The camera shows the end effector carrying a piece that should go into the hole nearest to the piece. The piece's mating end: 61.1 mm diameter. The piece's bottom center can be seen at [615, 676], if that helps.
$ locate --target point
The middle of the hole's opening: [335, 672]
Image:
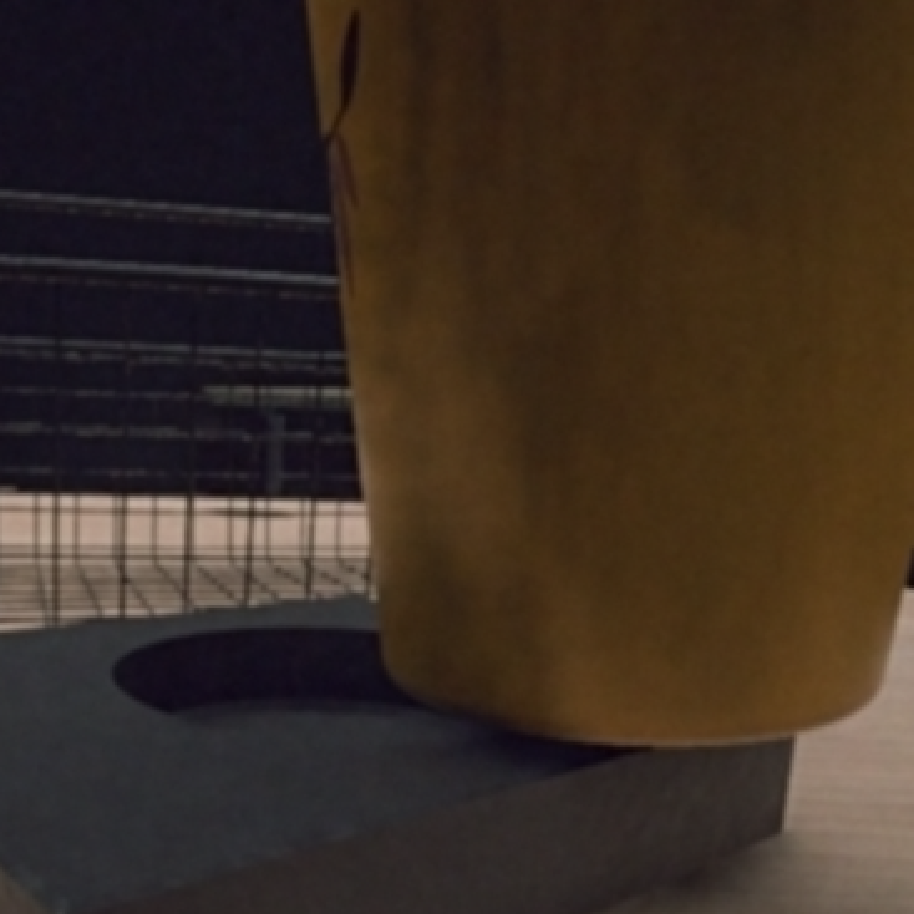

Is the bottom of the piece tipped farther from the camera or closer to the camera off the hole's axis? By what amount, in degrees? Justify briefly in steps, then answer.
If it were straight, the piece would be seen about 77° from end-on
It's seen about 75° from end-on
Its top leans 77 - 75 = 2° closer to the camera, so its bottom points farther from the camera
Final answer: 2° farther
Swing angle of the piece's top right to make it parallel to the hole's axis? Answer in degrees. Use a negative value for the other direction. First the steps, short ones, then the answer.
Bottom at [615, 676]
50 mm back along its center line: [629, 266]
If it were straight, that would be at [658, 267]
The difference has a component of 30.9 px left
At about 8.86 px/mm, that's 30.9 / 8.86 = 3.5 mm
Its top leans asin(3.5 / 50) = 4° that way, so its bottom points right
Final answer: +4
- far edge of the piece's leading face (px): [593, 627]
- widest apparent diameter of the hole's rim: 451 px
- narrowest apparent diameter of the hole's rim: 114 px
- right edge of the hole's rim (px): [563, 692]
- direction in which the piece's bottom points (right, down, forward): [0.04, 0.98, 0.21]
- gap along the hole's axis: 3.8 mm
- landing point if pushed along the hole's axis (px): [612, 704]
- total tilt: 4°
